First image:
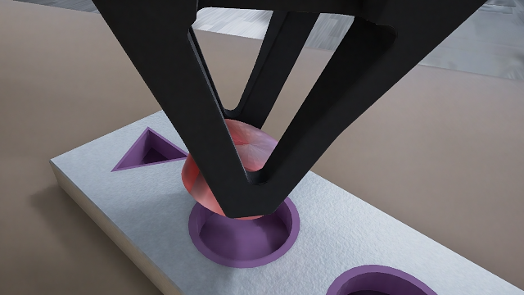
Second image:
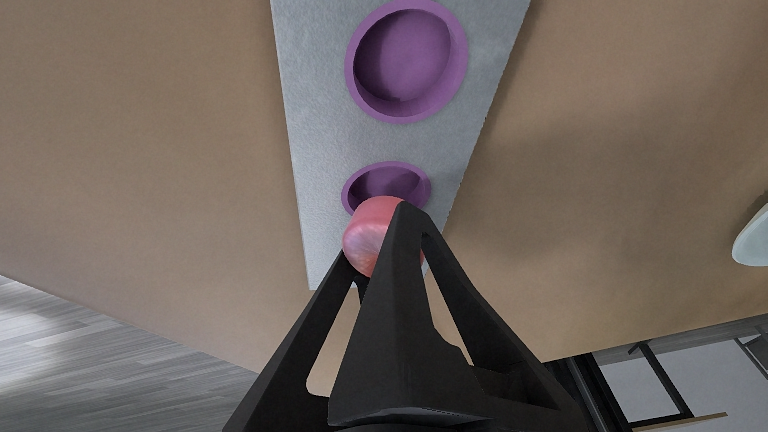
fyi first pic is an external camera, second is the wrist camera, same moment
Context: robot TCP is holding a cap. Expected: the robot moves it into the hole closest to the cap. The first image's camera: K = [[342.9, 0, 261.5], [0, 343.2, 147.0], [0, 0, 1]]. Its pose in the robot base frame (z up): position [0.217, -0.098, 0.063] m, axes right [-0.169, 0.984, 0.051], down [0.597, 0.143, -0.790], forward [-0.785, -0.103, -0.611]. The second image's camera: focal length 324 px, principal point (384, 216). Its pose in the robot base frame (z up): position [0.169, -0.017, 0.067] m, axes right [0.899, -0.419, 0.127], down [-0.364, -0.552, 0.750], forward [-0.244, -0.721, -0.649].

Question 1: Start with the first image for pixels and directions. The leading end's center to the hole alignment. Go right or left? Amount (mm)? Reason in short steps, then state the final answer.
Leading end at (228, 185), hole at (244, 218)
Gap along the axis ≈ 11.9 mm
Pushed straight in, it lands at (228, 209)
Its miss has a component of 16.2 px left
Scale that way ≈ 2.86 px/mm
Offset = 16.2 / 2.86 = 5.7 mm
Answer: Right, 5.7 mm
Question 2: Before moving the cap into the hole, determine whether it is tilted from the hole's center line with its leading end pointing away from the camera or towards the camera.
Towards
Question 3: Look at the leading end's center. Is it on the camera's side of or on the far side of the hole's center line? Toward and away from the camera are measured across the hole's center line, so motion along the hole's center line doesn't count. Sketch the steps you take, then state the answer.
The first image: leading end at (228, 185), hole at (244, 218)
The second image: leading end at (390, 227), hole at (386, 195)
Let g be the gap along the axis, d the offset away from the first image's camera, and s the offset to the right in the first image
s ≈ -5.7 mm
In the first image it looks 10.9 mm out along the axis: 0.65 g + 0.76 d + 0.03 s = 10.9
In the second image it looks -1.1 mm across the axis (right is positive): -0.87 d - 0.5 s = -1.1
Solving: g = 11.7 mm, d = 4.5 mm
Answer: Far side
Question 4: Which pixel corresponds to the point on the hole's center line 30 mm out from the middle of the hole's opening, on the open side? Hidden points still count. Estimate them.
(247, 151)
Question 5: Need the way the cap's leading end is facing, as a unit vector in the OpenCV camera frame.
[-0.42, 0.81, 0.42]
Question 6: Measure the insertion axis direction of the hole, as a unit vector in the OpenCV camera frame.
[-0.05, 0.79, 0.61]
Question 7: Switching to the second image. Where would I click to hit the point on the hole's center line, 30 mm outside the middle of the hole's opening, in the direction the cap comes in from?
(397, 253)
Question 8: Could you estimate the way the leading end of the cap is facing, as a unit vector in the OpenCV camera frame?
[0.22, -0.58, 0.78]
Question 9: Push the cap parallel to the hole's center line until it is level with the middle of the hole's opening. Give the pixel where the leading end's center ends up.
(386, 207)
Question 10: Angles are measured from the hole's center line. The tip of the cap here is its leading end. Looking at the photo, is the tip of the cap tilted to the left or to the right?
To the right.
